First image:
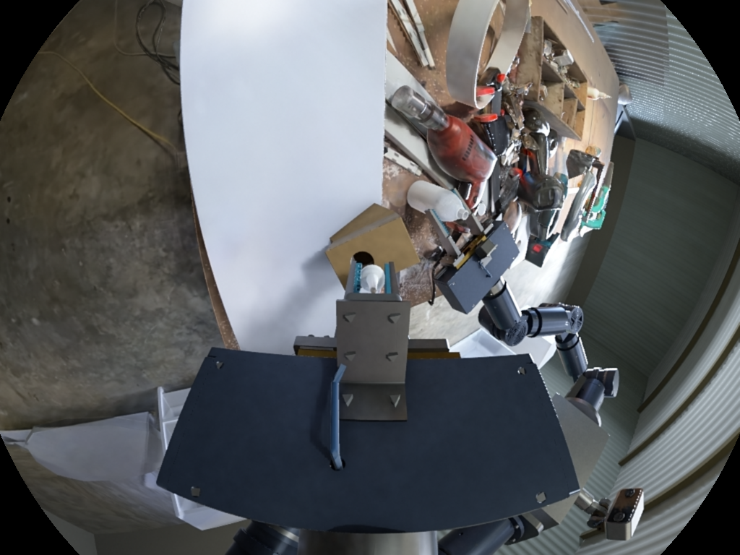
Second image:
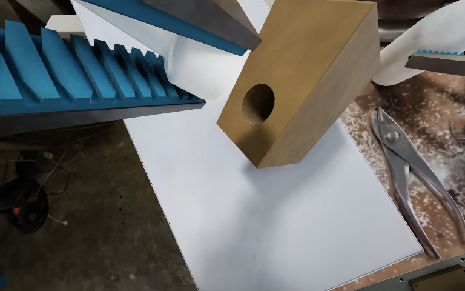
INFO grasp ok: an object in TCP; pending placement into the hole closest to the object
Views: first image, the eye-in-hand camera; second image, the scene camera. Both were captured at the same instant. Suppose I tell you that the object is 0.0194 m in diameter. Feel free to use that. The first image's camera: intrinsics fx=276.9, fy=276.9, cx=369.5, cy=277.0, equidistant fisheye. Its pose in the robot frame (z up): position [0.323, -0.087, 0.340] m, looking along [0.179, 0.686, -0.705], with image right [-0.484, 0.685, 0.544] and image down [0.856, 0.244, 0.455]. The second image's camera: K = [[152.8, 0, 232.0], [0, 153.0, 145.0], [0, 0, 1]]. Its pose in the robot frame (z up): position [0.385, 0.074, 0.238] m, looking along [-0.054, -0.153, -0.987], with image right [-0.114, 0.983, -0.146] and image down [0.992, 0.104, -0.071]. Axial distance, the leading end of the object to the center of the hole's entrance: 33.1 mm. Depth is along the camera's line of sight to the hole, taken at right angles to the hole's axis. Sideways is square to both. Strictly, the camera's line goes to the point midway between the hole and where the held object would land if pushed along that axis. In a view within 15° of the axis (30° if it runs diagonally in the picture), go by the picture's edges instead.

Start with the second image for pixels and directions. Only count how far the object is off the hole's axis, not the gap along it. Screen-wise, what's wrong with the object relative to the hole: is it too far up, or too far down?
It's too far up on the screen.
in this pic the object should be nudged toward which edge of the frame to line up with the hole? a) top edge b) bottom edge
b
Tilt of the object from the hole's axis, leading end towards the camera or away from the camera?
towards
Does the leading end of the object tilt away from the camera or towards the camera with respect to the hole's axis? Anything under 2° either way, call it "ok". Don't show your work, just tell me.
towards
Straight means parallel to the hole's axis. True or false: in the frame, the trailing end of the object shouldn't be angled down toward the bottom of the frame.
False
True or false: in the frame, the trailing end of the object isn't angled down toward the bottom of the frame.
True
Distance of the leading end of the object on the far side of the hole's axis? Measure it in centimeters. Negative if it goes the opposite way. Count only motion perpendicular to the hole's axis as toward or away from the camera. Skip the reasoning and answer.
-0.75
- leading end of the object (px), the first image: (372, 277)
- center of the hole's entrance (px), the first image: (362, 262)
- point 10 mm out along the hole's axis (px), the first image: (361, 265)
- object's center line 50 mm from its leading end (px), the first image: (372, 285)
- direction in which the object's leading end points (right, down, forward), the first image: [0.00, -0.10, 1.00]
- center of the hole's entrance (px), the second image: (256, 104)
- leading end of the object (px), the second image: (219, 73)
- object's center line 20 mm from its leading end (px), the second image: (154, 31)
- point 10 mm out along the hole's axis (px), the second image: (244, 99)
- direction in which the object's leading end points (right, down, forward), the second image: [0.74, 0.22, 0.63]
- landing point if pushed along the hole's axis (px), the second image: (272, 98)
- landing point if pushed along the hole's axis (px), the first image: (372, 266)
